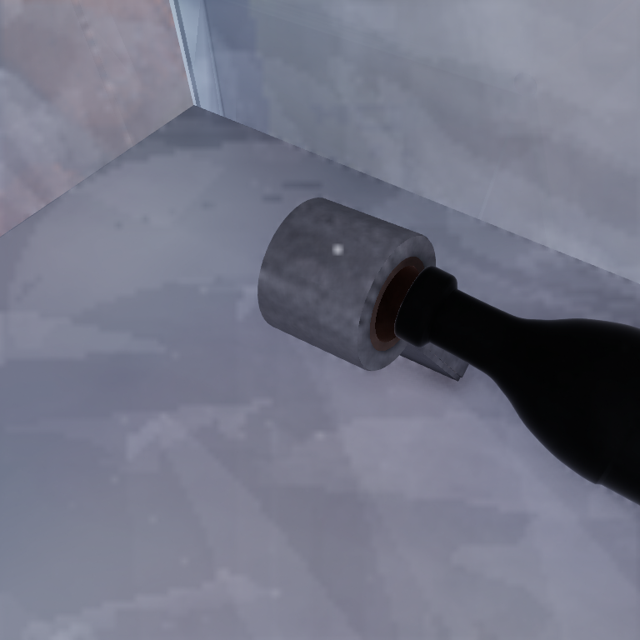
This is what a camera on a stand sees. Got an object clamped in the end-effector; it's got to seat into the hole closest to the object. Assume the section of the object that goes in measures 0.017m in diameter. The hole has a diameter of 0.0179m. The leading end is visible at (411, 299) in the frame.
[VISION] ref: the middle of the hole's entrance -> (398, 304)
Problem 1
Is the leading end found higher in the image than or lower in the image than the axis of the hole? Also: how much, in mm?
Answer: 2 mm higher
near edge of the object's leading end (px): (403, 296)
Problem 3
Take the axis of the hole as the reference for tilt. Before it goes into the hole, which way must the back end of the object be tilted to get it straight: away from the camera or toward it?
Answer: The back end must be tilted 12° toward the camera.
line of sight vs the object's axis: 78°
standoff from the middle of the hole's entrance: 4 mm
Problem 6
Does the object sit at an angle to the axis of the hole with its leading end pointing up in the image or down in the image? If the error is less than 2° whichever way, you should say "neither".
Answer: up
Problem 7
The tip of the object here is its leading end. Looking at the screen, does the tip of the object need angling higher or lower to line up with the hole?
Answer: Lower
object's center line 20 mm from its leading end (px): (495, 342)
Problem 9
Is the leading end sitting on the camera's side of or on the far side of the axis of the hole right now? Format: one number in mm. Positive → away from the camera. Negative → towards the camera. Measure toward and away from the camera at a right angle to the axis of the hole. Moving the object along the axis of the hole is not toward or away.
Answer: -4
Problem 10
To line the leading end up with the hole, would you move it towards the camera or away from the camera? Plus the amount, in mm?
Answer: 4 mm away
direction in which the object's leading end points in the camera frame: [-0.85, -0.45, 0.28]
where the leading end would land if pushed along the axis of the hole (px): (394, 292)
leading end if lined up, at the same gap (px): (414, 311)
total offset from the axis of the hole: 5 mm
